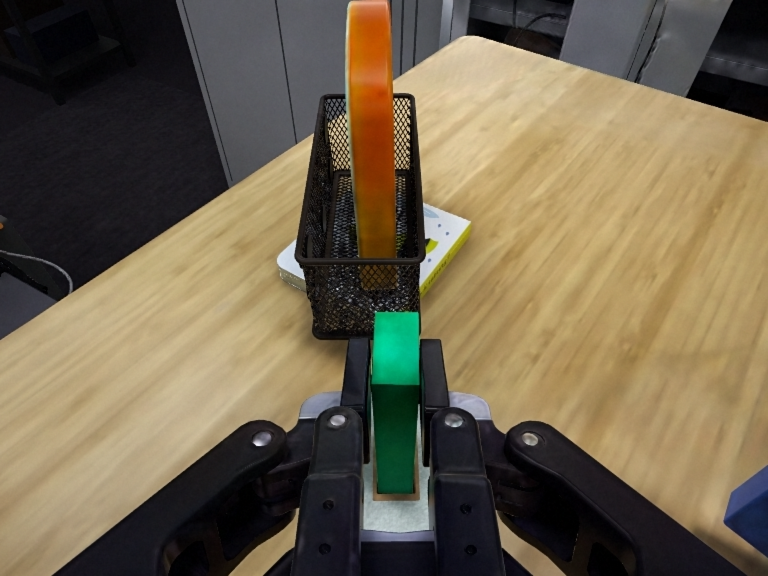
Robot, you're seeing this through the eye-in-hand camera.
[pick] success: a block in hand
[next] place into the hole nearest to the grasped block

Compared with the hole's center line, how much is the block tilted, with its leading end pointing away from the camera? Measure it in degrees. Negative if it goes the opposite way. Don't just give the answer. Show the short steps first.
Leading end at [395, 461]
50 mm back along its center line: [396, 406]
If it were straight, that would be at [396, 409]
The difference has a component of 2.7 px farther from the camera
At about 2.41 px/mm, that's 2.7 / 2.41 = 1.1 mm
Its top leans asin(1.1 / 50) = 1° that way, so its leading end points closer to the camera
=> -1
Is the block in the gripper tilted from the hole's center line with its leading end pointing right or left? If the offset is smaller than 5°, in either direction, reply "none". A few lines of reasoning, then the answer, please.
Leading end at [395, 461]
50 mm back along its center line: [396, 406]
If it were straight, that would be at [396, 409]
The difference has a component of 0.3 px left
At about 2.65 px/mm, that's 0.3 / 2.65 = 0.1 mm
Its top leans asin(0.1 / 50) = 0° that way
=> none
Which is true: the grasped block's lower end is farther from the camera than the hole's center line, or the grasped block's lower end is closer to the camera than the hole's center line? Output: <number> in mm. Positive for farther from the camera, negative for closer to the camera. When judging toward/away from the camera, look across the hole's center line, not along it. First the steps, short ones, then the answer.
Leading end at [395, 461], hole at [395, 459]
Gap along the axis ≈ 0.9 mm
Pushed straight in, it lands at [395, 462]
Its miss has a component of 3.7 px closer to the camera
Scale that way ≈ 2.16 px/mm
Offset = 3.7 / 2.16 = 1.7 mm
=> -1.7
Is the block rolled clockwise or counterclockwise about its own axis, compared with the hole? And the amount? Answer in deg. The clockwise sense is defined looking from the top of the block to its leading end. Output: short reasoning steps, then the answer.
Across its leading end, its midline runs from [379, 461] to [412, 462]
Matched to the hole, that would run from [379, 461] to [412, 461]
So it's rolled about 2° clockwise
=> 2° clockwise
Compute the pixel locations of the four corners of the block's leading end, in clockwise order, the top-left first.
[380, 431], [412, 432], [412, 494], [378, 493]
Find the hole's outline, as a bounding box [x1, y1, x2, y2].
[376, 427, 415, 493]
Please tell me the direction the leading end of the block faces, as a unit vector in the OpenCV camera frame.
[0.01, 0.67, 0.74]
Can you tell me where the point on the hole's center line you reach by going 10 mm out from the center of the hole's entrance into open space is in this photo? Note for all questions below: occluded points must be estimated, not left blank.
[395, 449]
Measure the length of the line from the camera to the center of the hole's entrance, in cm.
24.6 cm
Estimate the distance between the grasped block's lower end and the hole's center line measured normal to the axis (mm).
1.7
